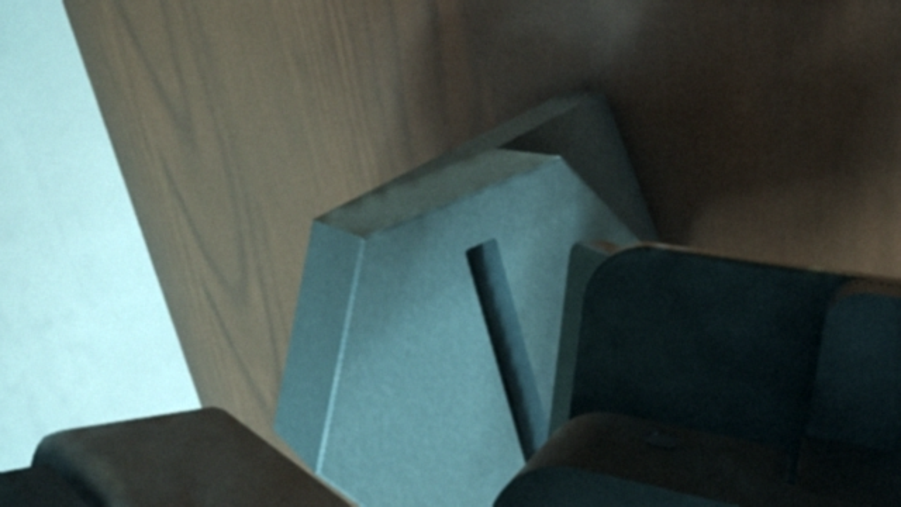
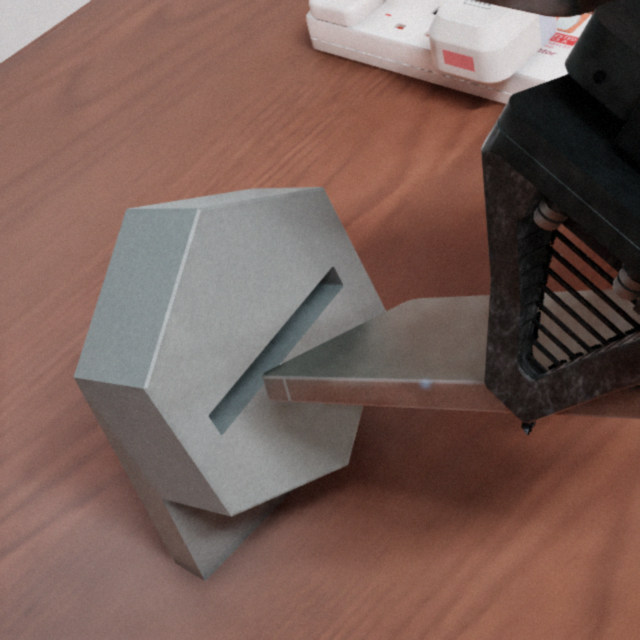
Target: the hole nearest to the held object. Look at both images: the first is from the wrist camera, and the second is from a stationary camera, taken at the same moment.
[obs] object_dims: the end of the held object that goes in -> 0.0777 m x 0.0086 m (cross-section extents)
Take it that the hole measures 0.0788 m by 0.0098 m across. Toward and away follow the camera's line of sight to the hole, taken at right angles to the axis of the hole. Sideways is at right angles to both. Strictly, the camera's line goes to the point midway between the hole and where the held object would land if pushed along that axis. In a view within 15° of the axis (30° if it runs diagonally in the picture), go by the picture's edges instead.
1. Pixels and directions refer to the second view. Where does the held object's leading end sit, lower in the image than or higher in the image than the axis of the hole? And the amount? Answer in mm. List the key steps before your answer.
Leading end at (341, 346), hole at (279, 346)
Gap along the axis ≈ 26.1 mm
Pushed straight in, it lands at (286, 340)
Its miss has a component of 6.8 px up in the image
Scale that way ≈ 2.82 px/mm
Offset = 6.8 / 2.82 = 2.4 mm
Answer: 2.4 mm higher
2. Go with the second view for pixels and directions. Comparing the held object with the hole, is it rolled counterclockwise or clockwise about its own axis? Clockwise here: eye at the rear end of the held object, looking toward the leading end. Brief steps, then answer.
Across its leading end, its midline runs from (338, 334) to (344, 358)
Matched to the hole, that would run from (335, 337) to (347, 355)
So it's rolled about 22° clockwise
Answer: Clockwise
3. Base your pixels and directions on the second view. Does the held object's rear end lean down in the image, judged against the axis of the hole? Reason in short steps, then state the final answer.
Leading end at (341, 346)
50 mm back along its center line: (453, 345)
If it were straight, that would be at (462, 358)
The difference has a component of 11.8 px up in the image
At about 3.23 px/mm, that's 11.8 / 3.23 = 3.7 mm
Its rear end leans asin(3.7 / 50) = 4° that way, so its leading end points down in the image
Answer: No
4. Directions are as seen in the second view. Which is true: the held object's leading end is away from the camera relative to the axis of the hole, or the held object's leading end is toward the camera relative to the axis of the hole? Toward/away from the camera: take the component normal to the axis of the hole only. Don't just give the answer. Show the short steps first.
The second view: leading end at (341, 346), hole at (279, 346)
The first view: leading end at (567, 388), hole at (517, 375)
Let g be the gap along the axis, d the offset away from the second view's camera, and s the offset downward in the second view
s ≈ -2.4 mm
In the second view it looks 20.8 mm out along the axis: 0.72 g + 0.7 d = 20.8
In the first view it looks -2.9 mm across the axis (down is positive): -1.0 d - 0.02 s = -2.9
Solving: g = 26.0 mm, d = 2.9 mm
Answer: Away
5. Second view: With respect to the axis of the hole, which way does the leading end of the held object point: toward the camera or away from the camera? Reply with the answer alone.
Away
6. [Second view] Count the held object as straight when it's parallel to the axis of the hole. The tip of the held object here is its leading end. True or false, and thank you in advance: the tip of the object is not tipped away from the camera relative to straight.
False
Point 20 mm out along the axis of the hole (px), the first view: (556, 395)
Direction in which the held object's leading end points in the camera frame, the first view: [-0.34, -0.20, 0.92]
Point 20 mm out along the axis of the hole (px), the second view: (321, 351)
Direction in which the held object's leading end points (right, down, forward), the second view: [-0.68, 0.02, 0.74]
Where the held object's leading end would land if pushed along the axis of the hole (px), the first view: (515, 362)
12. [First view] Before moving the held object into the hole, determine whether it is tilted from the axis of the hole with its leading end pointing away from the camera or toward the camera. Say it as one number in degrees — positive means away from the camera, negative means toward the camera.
4
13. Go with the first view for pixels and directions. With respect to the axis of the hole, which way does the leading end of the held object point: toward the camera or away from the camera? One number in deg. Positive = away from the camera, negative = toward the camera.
4
